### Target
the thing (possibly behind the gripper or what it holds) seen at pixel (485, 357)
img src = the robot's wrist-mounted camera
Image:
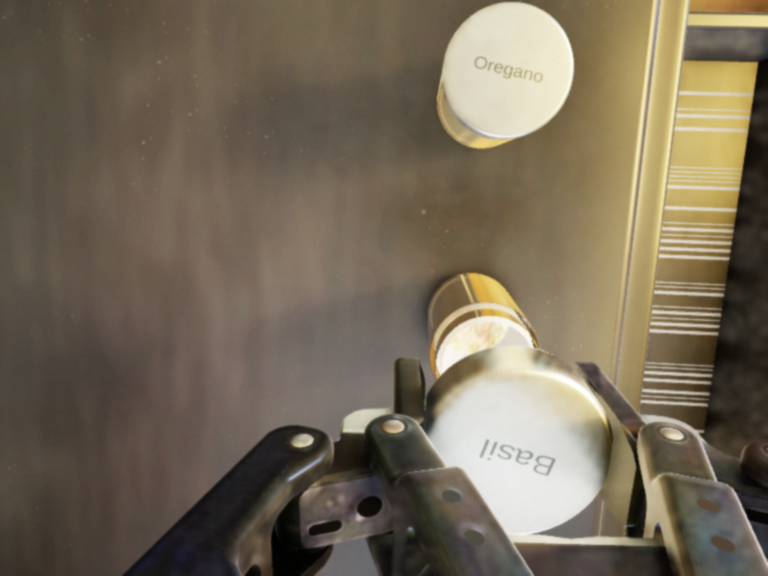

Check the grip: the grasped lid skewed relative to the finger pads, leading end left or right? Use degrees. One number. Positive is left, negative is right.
-1
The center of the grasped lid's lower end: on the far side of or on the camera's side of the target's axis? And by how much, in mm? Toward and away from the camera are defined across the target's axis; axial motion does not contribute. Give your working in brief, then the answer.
Leading end at (506, 426), target at (485, 357)
Gap along the axis ≈ 86.2 mm
Pushed straight on, it lands at (475, 334)
Its miss has a component of 24.5 px towards the camera
Scale that way ≈ 2.44 px/mm
Offset = 24.5 / 2.44 = 10.0 mm
Final answer: camera's side, 10.0 mm
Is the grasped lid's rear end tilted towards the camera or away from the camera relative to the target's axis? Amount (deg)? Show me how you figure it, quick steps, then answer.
Leading end at (506, 426)
10 mm back along its center line: (514, 448)
If it were straight, that would be at (512, 444)
The difference has a component of 4.7 px away from the camera
At about 4.01 px/mm, that's 4.7 / 4.01 = 1.2 mm
Its rear end leans asin(1.2 / 10) = 7° that way, so its leading end points towards the camera
Final answer: away, 7°
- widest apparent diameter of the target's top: 109 px
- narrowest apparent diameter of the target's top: 103 px
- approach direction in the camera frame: [0.06, -0.19, 0.98]
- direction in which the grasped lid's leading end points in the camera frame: [0.02, -0.29, 0.96]
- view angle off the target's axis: 18°
